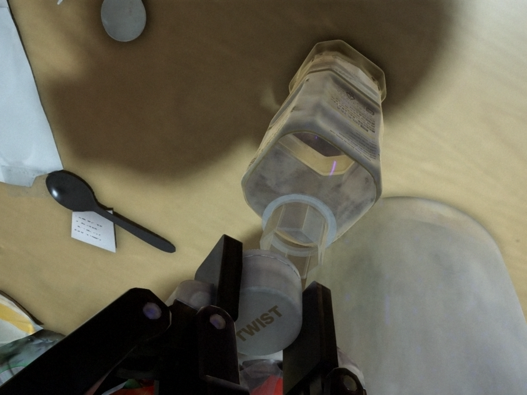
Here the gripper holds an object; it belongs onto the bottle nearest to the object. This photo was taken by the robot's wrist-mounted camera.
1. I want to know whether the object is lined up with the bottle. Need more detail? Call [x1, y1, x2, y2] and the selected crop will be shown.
[160, 180, 370, 390]
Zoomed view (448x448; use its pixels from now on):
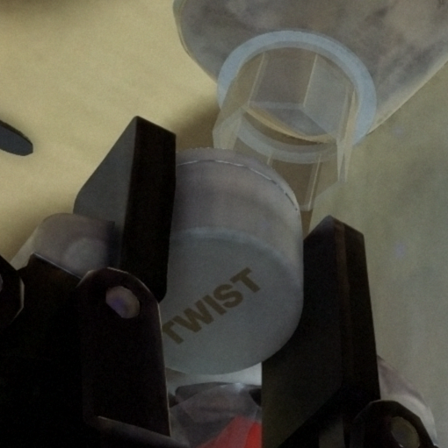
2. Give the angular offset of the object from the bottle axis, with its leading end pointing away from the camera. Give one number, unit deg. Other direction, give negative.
6
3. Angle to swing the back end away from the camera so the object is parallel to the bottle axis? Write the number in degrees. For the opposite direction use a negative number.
6
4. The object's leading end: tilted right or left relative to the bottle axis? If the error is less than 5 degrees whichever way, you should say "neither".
left
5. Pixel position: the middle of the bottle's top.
[278, 157]
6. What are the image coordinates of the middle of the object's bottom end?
[208, 224]
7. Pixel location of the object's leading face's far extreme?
[189, 295]
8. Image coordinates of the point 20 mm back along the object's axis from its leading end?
[209, 302]
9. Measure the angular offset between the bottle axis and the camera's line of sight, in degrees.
38 degrees
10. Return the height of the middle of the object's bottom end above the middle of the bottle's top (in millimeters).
22.6 mm
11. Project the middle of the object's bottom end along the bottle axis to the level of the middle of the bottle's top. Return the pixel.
[233, 148]
